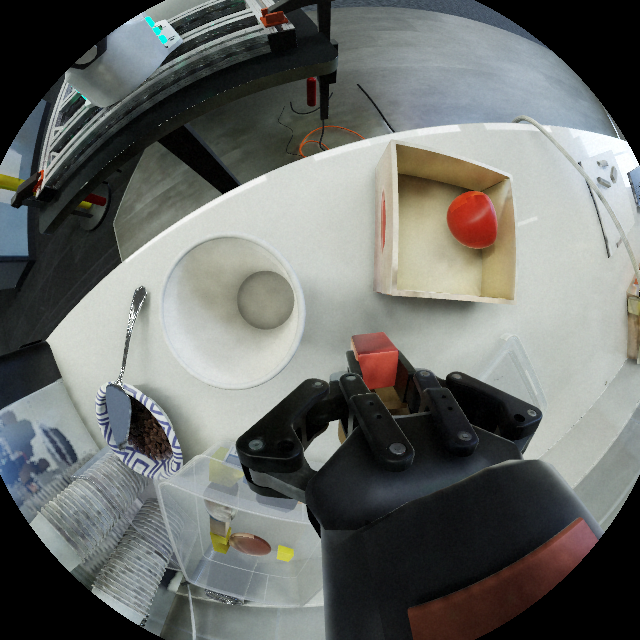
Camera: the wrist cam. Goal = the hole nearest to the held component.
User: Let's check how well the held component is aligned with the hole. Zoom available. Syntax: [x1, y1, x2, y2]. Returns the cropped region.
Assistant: [250, 270, 430, 450]
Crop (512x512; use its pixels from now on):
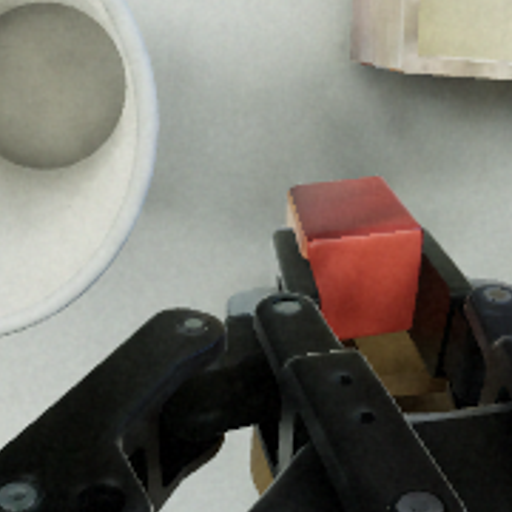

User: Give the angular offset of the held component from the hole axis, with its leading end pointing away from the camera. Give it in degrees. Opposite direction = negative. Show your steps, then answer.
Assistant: If it were straight, the held component would be seen about 68° from end-on
It's seen about 61° from end-on
Its rear end leans 68 - 61 = 7° nearer to the camera, so its leading end points further from the camera
=> 7

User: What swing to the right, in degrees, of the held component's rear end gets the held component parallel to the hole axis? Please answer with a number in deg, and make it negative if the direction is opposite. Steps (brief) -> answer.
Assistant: Leading end at x=347, y=304
20 mm back along its center line: x=349, y=232
If it were straight, that would be at x=354, y=229
The difference has a component of 3.8 px to the left
At about 4.07 px/mm, that's 3.8 / 4.07 = 0.9 mm
Its rear end leans asin(0.9 / 20) = 3° that way, so its leading end points to the right
=> 3

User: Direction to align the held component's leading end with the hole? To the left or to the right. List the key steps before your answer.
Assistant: Leading end at x=347, y=304, hole at x=422, y=352
Gap along the axis ≈ 11.4 mm
Pushed straight in, it lands at x=343, y=345
Its miss has a component of 79.1 px to the left
Scale that way ≈ 3.85 px/mm
Offset = 79.1 / 3.85 = 20.5 mm
=> right

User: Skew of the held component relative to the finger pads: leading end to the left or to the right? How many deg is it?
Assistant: right, 3°
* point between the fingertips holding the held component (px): x=344, y=261
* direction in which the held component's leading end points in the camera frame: [0.06, 0.96, 0.27]
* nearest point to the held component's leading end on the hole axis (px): x=428, y=312
